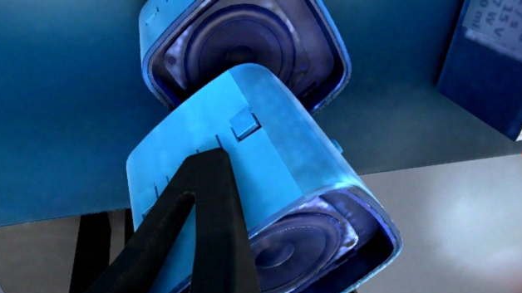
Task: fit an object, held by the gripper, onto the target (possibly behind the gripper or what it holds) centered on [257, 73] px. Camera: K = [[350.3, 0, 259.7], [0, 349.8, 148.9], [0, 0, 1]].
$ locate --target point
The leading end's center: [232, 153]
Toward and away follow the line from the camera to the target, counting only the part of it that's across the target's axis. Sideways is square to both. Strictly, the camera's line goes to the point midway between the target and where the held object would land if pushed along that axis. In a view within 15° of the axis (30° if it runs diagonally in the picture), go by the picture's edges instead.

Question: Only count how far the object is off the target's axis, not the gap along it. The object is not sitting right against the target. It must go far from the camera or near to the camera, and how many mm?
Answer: Near to the camera, by 26.6 mm.
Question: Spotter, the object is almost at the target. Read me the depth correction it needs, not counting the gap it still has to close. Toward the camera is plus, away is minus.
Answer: +26.6 mm
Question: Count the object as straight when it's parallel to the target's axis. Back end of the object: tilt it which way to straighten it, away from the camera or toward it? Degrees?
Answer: Toward the camera, 7°
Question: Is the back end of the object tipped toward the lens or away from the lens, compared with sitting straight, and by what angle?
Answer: Away from the lens, 7°
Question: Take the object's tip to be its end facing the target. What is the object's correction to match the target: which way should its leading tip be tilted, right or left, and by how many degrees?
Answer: Right, 2 degrees
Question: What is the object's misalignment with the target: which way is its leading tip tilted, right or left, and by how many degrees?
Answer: Left, 2 degrees
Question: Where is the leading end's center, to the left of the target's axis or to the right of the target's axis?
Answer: left
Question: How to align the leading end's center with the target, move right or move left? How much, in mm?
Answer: right, 24.7 mm
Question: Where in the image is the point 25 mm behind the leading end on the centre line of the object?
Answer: [251, 194]
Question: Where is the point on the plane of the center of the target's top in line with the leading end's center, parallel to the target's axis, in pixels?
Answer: [229, 145]
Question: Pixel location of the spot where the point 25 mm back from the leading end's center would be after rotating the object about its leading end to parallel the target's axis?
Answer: [247, 190]
